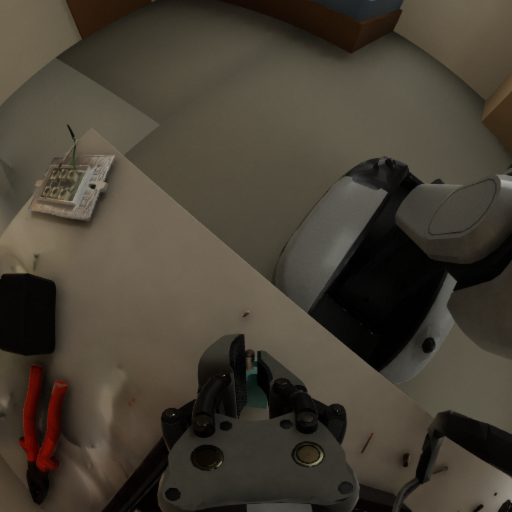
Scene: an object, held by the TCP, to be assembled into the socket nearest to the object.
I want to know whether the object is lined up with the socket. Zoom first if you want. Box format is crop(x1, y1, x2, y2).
crop(210, 320, 310, 420)
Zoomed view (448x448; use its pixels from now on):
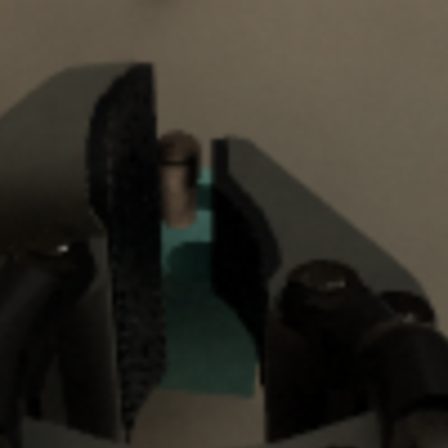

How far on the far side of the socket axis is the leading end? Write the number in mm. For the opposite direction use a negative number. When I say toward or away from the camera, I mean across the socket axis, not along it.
0

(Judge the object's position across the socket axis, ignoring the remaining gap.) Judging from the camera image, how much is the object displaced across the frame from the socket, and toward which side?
4 mm toward the left

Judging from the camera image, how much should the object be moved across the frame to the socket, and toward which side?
4 mm toward the right

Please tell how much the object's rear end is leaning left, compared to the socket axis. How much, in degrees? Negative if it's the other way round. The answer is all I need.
3.3

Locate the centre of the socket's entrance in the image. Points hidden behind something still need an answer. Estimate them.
x=198, y=261

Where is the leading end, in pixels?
x=178, y=220

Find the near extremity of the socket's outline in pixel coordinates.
x=197, y=282

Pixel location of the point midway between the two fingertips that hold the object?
x=184, y=158

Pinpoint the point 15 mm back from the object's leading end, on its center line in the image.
x=177, y=147

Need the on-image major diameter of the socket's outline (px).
65 px

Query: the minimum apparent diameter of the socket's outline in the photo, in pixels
41 px

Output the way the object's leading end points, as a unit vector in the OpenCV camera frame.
[0.01, 0.97, 0.25]

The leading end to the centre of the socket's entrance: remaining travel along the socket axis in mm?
9 mm

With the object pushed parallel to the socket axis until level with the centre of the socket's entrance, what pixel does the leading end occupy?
x=176, y=261
